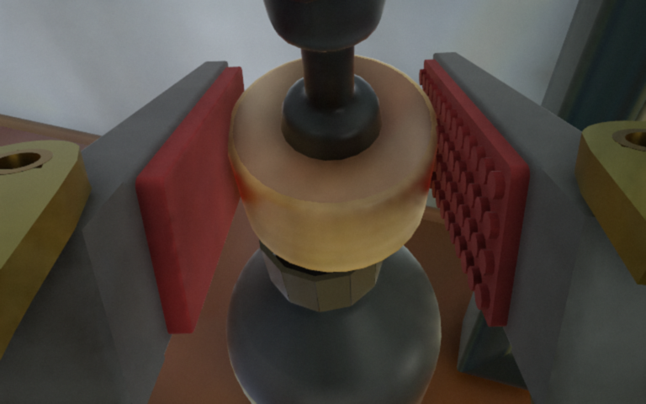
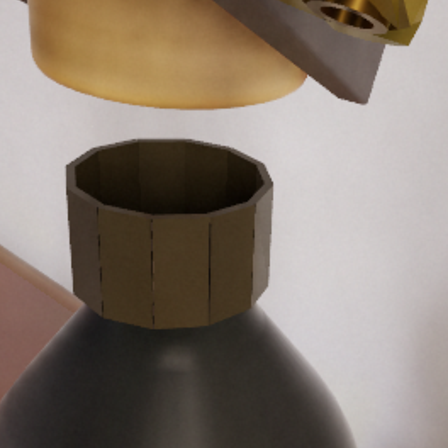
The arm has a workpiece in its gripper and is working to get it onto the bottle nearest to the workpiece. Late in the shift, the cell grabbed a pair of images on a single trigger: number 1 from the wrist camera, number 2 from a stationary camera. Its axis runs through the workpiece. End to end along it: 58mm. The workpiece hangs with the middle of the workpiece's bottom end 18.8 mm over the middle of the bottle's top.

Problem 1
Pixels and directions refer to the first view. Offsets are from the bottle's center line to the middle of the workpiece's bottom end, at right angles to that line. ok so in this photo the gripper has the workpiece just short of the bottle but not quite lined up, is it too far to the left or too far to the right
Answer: too far to the right
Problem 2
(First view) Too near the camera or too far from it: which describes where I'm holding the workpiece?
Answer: Too near the camera.
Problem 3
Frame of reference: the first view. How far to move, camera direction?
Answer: 5.2 mm away from the camera.
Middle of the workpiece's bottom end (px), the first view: x=334, y=194
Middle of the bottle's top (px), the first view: x=320, y=222
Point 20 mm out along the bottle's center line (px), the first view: x=314, y=173
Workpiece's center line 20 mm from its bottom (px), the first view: x=331, y=129
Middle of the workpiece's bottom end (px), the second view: x=174, y=67
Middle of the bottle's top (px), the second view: x=170, y=174
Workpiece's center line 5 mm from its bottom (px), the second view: x=174, y=31
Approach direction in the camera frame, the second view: [-0.10, 0.85, 0.52]
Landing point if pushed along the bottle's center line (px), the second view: x=175, y=192
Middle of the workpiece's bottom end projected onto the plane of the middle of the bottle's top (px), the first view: x=337, y=238
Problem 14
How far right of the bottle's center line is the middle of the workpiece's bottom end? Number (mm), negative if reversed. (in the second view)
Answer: 0.7
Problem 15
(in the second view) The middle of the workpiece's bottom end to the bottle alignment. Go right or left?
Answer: Left
